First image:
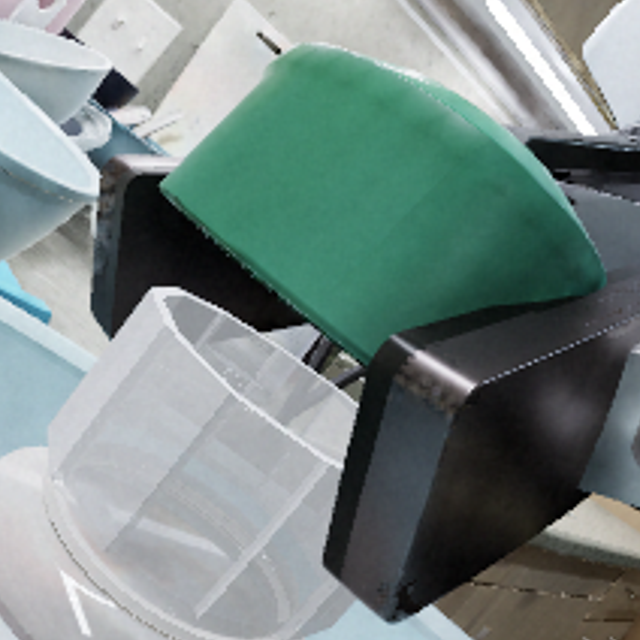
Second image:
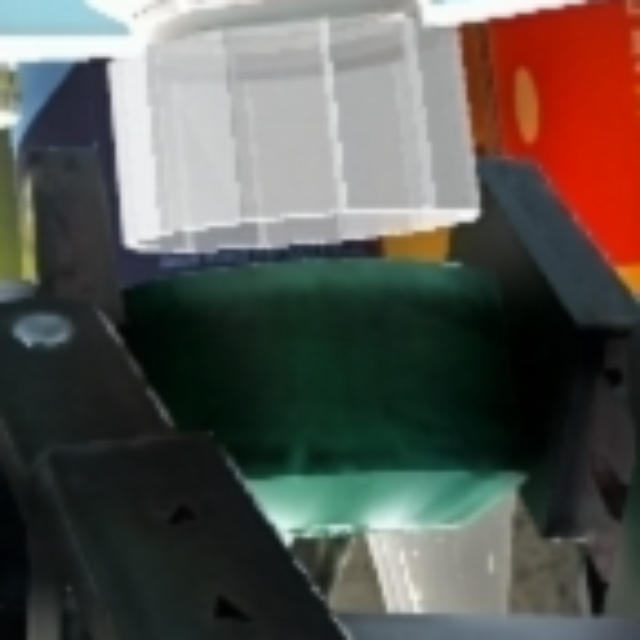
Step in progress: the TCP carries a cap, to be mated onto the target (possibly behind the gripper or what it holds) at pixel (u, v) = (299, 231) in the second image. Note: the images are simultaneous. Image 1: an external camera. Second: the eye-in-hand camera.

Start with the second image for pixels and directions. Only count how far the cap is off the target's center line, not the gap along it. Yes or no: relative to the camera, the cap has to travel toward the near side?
Yes

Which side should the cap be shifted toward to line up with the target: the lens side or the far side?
the lens side

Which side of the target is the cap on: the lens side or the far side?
the far side

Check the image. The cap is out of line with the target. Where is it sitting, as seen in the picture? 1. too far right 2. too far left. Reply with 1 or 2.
2

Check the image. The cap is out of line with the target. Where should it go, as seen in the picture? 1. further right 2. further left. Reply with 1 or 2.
1

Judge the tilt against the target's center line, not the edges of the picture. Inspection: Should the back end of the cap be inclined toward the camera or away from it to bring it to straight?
The back end should be inclined 8° away from the camera.
